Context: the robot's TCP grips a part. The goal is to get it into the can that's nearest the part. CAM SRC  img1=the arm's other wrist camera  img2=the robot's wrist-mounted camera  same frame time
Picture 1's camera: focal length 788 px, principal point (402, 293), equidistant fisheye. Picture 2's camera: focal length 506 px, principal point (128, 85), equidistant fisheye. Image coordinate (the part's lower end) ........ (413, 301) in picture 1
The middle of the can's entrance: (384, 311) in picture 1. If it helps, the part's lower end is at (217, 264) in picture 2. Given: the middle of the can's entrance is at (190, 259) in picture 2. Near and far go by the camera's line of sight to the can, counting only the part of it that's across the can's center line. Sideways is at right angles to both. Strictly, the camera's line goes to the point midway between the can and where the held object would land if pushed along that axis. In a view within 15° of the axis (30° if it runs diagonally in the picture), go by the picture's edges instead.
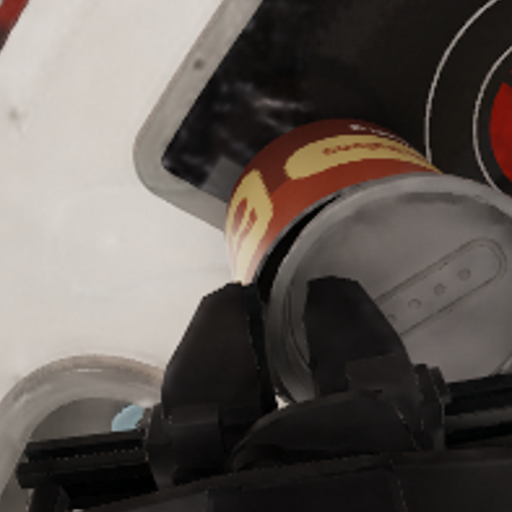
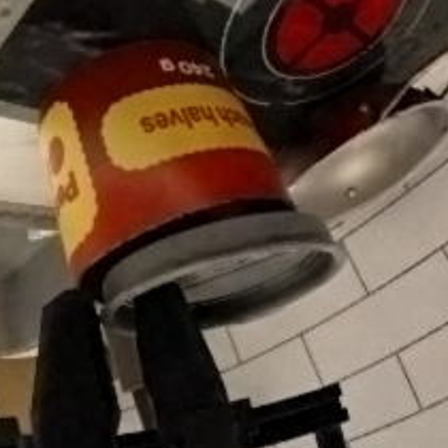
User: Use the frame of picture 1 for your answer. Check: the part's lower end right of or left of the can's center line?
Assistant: right
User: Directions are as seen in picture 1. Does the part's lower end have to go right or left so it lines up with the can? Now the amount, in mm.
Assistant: left, 6.8 mm
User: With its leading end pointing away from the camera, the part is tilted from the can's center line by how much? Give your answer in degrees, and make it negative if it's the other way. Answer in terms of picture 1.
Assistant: 4
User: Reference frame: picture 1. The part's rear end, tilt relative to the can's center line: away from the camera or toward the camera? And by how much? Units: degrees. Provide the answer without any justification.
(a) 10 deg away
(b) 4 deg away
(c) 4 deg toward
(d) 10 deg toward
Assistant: c
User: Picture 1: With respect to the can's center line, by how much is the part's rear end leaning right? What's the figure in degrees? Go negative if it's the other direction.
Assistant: -6
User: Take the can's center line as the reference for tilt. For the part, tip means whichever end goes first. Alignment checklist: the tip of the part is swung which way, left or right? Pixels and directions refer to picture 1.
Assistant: right
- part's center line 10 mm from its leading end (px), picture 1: (422, 323)
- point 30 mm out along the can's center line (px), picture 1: (426, 381)
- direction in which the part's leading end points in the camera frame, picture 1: [-0.17, -0.46, 0.87]
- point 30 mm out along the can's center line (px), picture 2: (228, 358)
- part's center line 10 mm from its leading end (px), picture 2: (226, 299)
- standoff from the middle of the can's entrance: 5.4 mm
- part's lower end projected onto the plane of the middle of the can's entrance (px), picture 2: (210, 247)
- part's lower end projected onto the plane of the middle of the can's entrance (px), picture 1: (406, 290)
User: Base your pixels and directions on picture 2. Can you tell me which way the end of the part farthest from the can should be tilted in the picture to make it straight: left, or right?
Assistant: Right
